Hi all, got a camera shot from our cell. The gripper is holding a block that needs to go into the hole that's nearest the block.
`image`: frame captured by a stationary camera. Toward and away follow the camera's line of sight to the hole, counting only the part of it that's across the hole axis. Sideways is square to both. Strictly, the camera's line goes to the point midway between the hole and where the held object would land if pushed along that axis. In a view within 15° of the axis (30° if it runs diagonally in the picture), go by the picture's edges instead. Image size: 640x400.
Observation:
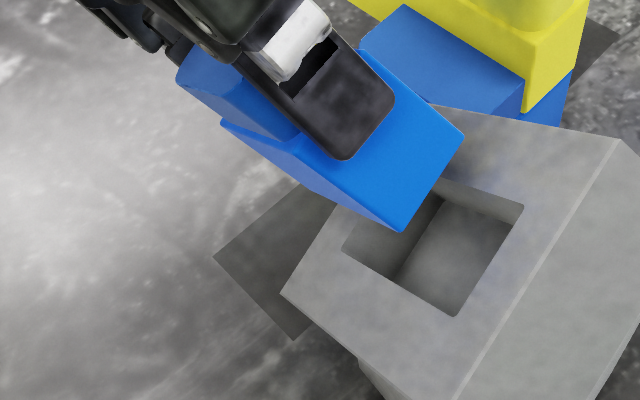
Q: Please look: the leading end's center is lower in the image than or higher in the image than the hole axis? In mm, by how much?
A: 7.6 mm higher
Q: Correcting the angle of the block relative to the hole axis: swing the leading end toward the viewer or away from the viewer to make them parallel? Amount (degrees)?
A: 1° away
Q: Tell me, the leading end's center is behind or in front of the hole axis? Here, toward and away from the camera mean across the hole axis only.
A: Behind
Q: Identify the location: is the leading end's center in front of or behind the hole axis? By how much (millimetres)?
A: 25.9 mm behind
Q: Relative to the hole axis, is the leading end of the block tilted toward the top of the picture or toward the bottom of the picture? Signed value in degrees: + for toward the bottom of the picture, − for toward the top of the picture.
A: 1
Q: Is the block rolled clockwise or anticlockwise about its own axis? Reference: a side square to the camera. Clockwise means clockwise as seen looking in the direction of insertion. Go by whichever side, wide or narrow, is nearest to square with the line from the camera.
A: Anticlockwise
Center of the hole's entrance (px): [421, 230]
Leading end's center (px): [378, 165]
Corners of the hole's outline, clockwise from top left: [396, 162], [526, 205], [454, 318], [339, 250]
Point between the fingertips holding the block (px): [328, 126]
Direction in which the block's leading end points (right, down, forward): [0.73, 0.52, 0.44]
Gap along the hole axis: 8.7 mm
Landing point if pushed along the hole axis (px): [399, 180]
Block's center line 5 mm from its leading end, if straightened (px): [367, 156]
